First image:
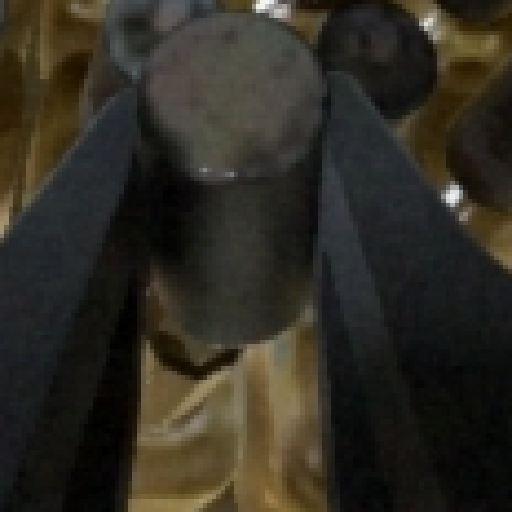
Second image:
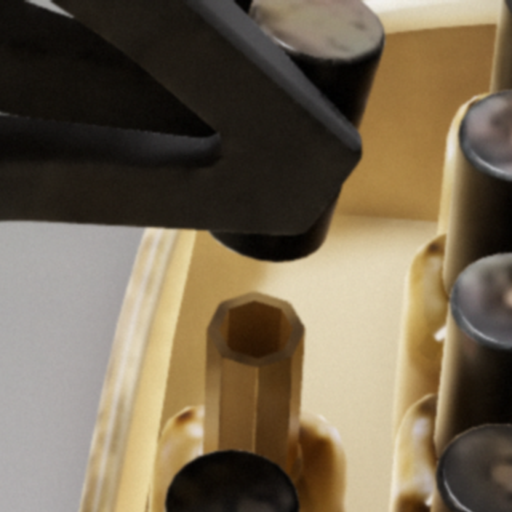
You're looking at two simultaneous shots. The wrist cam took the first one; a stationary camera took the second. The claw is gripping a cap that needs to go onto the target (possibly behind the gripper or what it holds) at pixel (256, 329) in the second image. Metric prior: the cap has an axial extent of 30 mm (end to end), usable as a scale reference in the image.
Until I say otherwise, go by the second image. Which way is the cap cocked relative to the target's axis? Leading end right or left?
Left
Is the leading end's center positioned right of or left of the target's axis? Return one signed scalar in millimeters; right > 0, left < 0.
0.0
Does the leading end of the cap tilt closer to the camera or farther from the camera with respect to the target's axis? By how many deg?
Closer, 12°
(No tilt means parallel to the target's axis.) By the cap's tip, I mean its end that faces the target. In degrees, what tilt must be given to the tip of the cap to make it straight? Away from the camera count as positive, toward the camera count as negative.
+12°
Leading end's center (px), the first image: [235, 265]
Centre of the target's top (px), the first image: [195, 318]
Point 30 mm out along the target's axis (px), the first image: [257, 232]
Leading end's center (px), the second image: [261, 223]
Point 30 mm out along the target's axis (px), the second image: [263, 164]
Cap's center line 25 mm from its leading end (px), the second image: [310, 51]
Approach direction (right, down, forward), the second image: [-0.01, 0.60, 0.80]
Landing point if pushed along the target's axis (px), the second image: [256, 330]
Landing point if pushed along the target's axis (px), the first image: [197, 318]
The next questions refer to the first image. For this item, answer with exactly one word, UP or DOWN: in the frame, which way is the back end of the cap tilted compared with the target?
UP
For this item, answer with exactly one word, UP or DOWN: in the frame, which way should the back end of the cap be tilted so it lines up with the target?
DOWN
